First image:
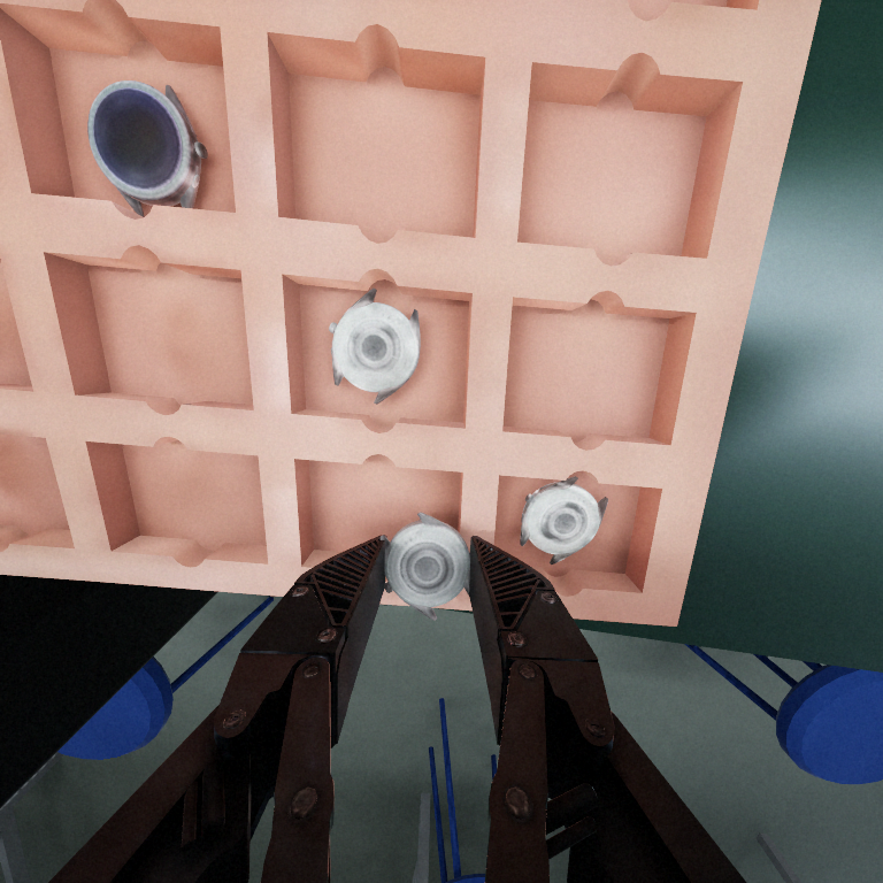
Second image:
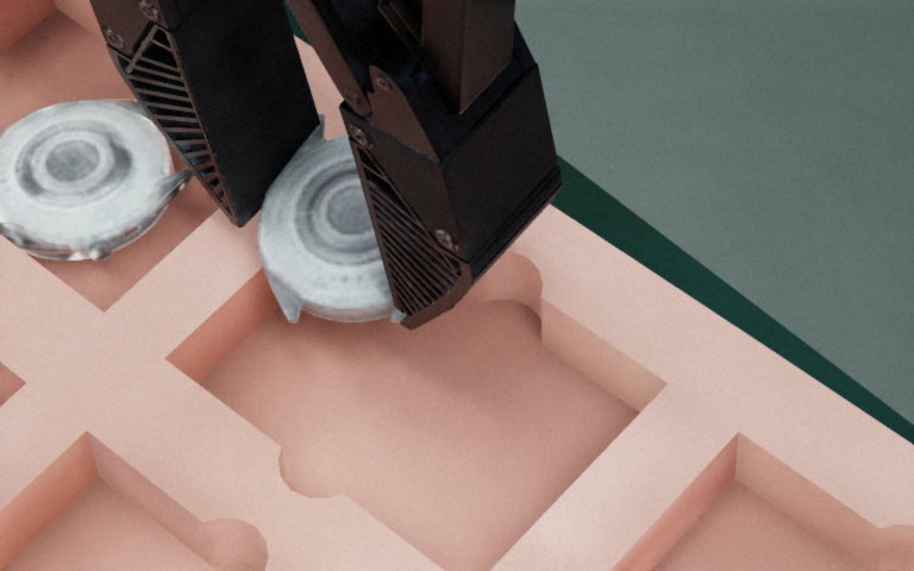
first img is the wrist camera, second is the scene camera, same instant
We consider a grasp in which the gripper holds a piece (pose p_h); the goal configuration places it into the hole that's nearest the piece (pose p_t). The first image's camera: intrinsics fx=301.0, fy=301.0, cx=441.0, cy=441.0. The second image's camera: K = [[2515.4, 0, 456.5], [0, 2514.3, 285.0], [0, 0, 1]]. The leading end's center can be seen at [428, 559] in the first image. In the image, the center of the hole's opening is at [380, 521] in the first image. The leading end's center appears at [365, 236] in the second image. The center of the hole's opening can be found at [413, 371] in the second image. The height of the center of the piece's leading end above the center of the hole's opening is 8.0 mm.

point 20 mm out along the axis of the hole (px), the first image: [371, 542]
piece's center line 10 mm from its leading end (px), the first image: [427, 568]
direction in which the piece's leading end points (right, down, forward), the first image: [0.00, -0.05, 1.00]
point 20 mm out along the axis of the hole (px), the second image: [406, 309]
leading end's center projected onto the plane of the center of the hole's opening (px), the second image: [368, 261]
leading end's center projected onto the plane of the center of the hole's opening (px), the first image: [428, 549]

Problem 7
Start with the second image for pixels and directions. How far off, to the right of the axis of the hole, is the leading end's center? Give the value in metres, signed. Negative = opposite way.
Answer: -0.0066

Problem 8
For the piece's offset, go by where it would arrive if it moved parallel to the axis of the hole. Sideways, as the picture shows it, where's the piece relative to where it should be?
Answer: Too far left

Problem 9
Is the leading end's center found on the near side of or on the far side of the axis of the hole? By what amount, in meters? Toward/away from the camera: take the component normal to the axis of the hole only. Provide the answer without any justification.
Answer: 0.0293 m to the far side

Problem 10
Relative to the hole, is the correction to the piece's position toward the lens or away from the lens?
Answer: Toward the lens

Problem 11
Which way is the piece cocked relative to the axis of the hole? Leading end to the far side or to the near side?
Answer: far side

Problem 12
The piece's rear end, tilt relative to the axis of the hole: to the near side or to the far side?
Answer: near side

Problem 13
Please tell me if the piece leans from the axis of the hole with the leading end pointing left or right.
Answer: right

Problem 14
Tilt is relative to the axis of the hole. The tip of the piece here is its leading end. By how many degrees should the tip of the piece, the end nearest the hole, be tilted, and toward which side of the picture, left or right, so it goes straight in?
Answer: 7° to the left

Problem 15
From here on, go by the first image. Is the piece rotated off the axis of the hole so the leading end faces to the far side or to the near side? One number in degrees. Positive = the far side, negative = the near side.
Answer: 10

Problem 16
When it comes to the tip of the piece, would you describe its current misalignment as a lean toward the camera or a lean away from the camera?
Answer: Away
